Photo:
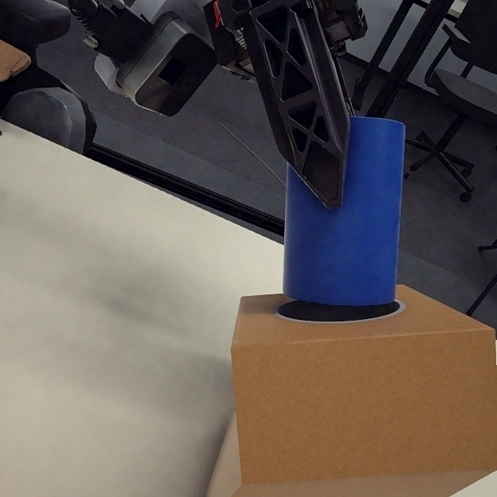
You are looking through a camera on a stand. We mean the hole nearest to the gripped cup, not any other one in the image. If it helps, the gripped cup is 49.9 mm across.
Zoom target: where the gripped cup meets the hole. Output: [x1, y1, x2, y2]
[210, 140, 440, 370]
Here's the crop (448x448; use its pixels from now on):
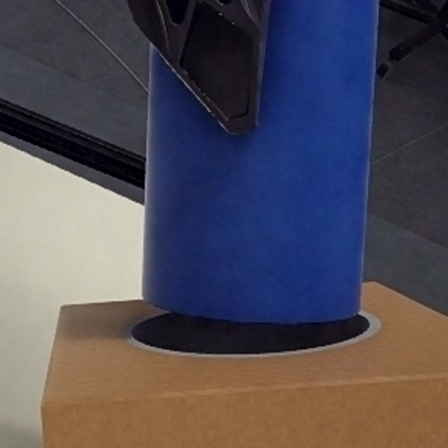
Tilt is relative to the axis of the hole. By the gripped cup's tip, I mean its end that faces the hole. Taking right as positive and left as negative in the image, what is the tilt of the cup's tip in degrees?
-6.3°
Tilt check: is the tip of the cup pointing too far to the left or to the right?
left
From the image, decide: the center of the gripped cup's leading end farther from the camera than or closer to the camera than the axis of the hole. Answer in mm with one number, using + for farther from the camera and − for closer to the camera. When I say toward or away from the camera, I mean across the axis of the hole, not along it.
3.1
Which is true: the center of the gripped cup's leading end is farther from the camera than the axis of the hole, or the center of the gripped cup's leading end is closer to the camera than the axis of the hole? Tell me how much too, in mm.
3.1 mm farther
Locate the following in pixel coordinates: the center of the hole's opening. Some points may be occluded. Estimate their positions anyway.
[247, 325]
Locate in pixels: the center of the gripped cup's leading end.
[248, 300]
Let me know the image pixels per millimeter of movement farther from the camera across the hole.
0.9
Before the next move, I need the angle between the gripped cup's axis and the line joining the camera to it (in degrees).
79.4
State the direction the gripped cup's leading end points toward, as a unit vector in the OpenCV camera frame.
[-0.03, 1.00, 0.09]
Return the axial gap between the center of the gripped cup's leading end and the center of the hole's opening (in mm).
5.1
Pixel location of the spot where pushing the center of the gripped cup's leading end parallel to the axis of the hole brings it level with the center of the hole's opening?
[249, 322]
